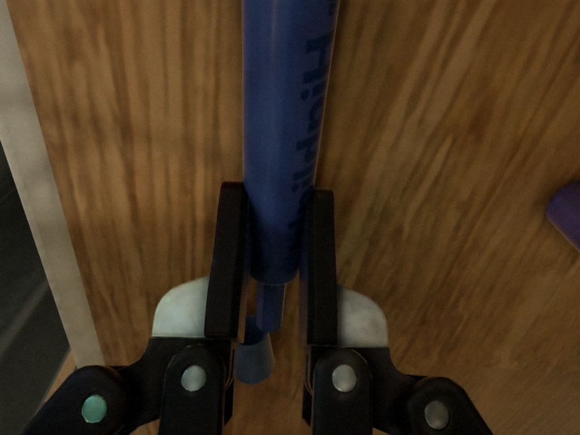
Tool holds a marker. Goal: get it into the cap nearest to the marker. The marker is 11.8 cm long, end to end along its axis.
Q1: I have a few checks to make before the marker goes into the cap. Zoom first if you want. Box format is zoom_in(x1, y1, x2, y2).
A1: zoom_in(140, 210, 360, 430)
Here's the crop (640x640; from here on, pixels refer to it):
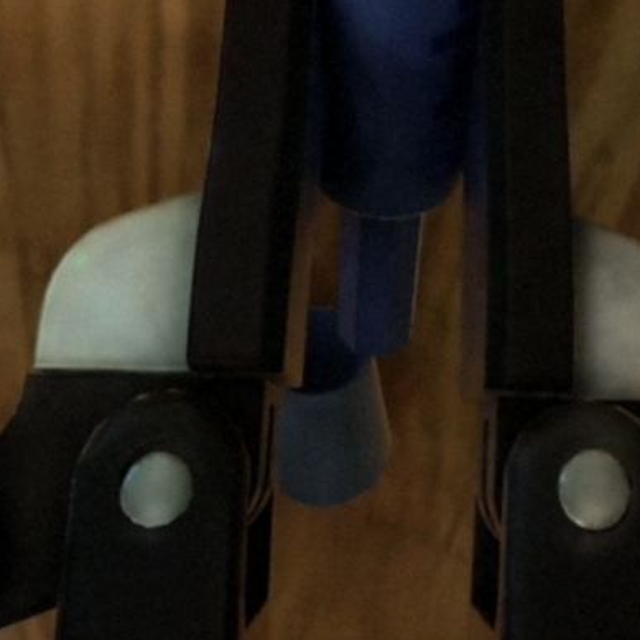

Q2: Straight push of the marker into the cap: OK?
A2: No. Swing the marker's rear end 4 degrees left, pivoting on its leading end. Move the marker 7.5 mm left and 10.5 mm to the far side. Then guide it straight in.
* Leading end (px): (375, 326)
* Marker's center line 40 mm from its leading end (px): (393, 59)
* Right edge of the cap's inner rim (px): (367, 344)
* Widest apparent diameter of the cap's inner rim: 101 px
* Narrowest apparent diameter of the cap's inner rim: 83 px
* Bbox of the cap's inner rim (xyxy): [266, 310, 366, 394]
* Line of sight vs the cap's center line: 37 degrees
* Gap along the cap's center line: 17.3 mm
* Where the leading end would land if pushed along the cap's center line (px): (380, 413)
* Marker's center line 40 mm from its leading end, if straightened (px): (360, 58)
